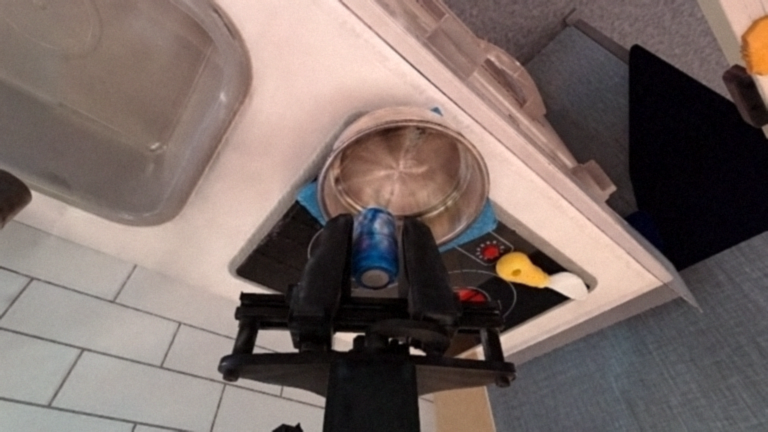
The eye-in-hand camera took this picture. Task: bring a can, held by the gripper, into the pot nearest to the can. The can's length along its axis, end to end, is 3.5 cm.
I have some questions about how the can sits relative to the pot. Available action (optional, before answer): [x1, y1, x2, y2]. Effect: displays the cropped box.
[200, 70, 540, 410]
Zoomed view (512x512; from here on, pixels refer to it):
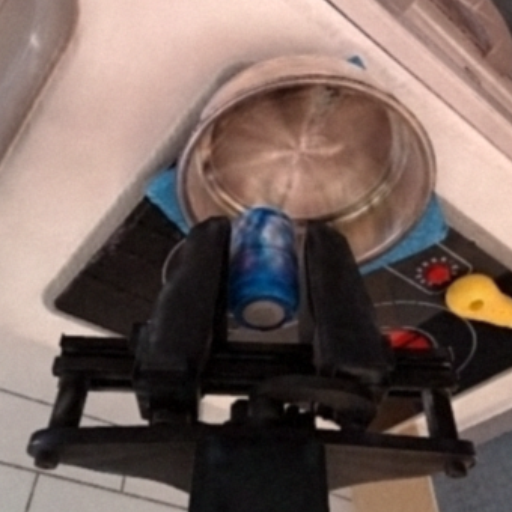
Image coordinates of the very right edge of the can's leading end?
(296, 228)
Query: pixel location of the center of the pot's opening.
(305, 193)
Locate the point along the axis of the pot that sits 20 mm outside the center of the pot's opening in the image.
(308, 230)
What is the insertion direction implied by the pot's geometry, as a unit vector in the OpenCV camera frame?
[-0.02, -0.68, 0.73]
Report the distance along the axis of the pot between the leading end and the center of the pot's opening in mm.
26.2 mm
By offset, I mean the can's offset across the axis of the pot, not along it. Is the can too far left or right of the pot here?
left
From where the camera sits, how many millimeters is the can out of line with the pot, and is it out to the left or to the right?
15.3 mm, to the left
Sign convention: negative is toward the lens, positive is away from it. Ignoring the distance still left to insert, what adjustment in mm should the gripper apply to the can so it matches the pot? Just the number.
7.3
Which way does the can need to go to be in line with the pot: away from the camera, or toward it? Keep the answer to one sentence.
It needs to go away from the camera.
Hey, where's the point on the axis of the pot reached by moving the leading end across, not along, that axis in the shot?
(309, 242)
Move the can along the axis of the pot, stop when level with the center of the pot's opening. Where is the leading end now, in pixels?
(263, 180)
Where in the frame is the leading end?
(263, 229)
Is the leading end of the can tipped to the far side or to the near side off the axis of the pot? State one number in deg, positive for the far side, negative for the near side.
-1
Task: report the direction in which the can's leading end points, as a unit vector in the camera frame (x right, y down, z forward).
[-0.01, -0.69, 0.72]
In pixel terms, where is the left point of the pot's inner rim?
(185, 199)
